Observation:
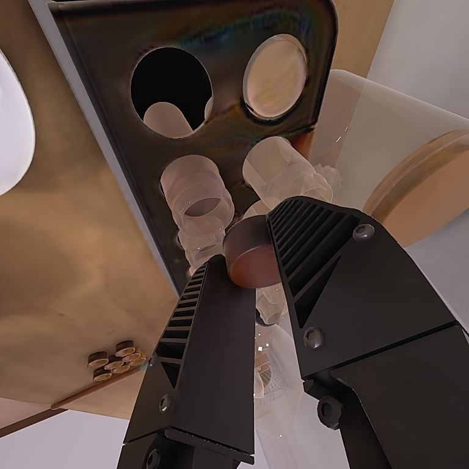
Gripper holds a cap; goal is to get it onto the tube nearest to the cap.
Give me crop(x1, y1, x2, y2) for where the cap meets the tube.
crop(160, 150, 350, 340)
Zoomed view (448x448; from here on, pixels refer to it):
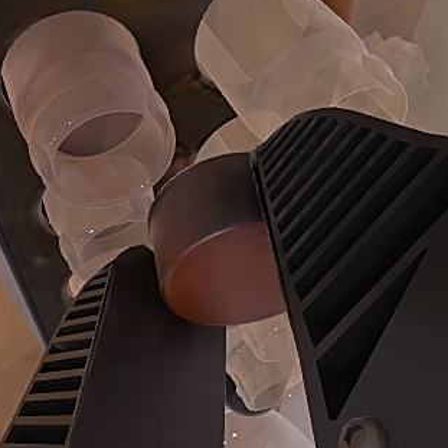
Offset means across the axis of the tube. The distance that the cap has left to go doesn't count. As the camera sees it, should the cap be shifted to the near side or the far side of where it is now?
the near side
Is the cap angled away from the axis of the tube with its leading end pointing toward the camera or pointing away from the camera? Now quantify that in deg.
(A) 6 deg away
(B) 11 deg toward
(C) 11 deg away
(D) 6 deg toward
A
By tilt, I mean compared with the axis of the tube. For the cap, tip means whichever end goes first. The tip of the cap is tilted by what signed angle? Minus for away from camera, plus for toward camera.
-6°
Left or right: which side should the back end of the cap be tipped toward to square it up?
Right
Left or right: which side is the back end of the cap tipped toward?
Left
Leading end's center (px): (230, 213)
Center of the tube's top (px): (112, 161)
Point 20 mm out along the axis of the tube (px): (148, 241)
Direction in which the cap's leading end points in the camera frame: [-0.15, -0.72, 0.68]
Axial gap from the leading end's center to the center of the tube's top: 15.4 mm
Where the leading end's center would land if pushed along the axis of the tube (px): (197, 158)
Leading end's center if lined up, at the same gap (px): (139, 221)
